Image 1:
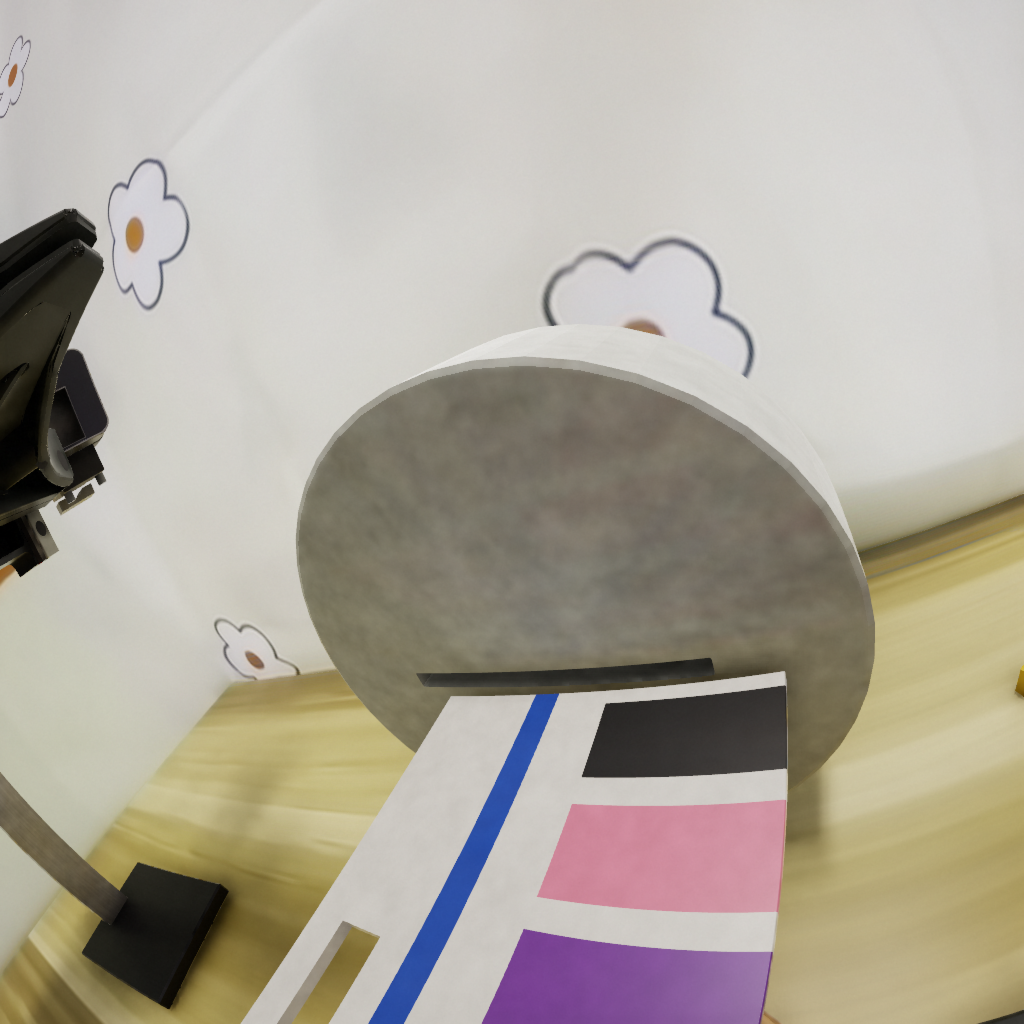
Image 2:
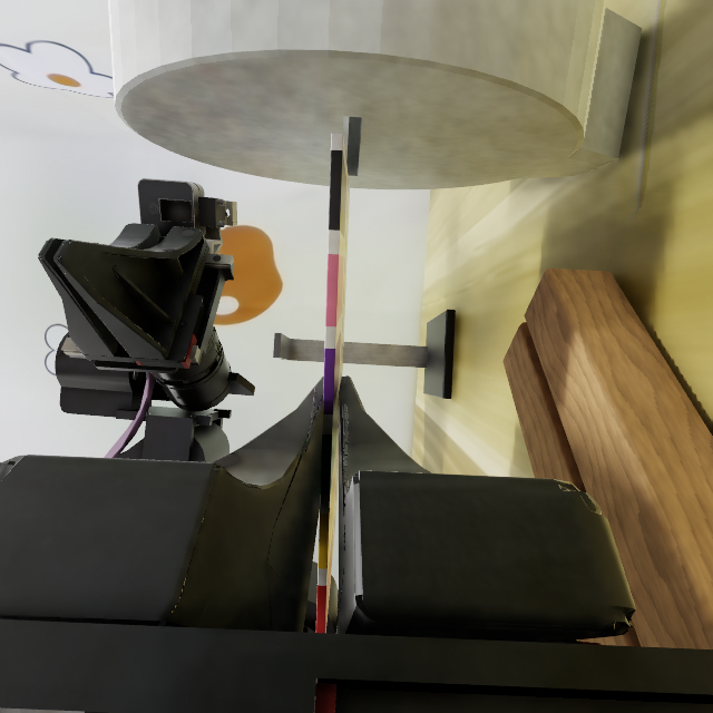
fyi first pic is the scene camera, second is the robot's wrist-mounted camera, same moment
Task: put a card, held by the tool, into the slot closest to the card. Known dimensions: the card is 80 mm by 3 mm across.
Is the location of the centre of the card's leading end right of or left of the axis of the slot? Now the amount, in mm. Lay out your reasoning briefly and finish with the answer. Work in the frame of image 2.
Leading end at [343, 169], slot at [352, 153]
Gap along the axis ≈ 9.0 mm
Pushed straight in, it lands at [344, 140]
Its miss has a component of 8.4 px left
Scale that way ≈ 2.83 px/mm
Offset = 8.4 / 2.83 = 3.0 mm
Final answer: 3.0 mm left
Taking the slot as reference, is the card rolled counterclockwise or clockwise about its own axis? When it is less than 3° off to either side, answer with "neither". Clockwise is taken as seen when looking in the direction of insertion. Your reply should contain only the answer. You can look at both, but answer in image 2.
neither
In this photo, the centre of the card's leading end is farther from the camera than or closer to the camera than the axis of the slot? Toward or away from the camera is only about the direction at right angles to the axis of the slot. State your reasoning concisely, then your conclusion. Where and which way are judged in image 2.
Image 2: leading end at [343, 169], slot at [352, 153]
Image 1: leading end at [599, 695], slot at [546, 678]
Let g be the gap along the axis, d the offset away from image 2's camera, and s the offset to the right in image 2
s ≈ -3.0 mm
In image 2 it looks 4.9 mm out along the axis: 0.97 g + 0.22 d = 4.9
In image 1 it looks 12.1 mm across the axis (right is positive): -0.8 d + 0.6 s = 12.1
Solving: g = 9.0 mm, d = -17.4 mm
Final answer: closer
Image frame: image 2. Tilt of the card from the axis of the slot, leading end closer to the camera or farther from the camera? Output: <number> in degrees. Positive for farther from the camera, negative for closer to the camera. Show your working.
If it were straight, the card would be seen about 79° from end-on
It's seen about 78° from end-on
Its back end leans 79 - 78 = 1° closer to the camera, so its leading end points farther from the camera
Final answer: 1
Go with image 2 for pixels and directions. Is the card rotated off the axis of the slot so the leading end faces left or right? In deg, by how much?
1° left
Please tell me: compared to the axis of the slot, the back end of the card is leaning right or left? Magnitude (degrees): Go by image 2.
1° right
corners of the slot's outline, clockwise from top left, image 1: [415, 673], [711, 657], [715, 675], [424, 686]
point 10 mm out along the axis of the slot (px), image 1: [532, 707]
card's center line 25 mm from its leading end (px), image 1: [566, 789]
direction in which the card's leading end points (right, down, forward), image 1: [0.35, -0.48, 0.81]
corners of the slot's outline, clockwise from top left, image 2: [343, 116], [362, 117], [357, 176], [346, 175]
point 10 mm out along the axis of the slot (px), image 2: [350, 182]
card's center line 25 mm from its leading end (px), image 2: [340, 245]
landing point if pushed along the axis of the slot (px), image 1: [608, 667]
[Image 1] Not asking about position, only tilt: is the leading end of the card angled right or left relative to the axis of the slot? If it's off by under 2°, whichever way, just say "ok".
ok
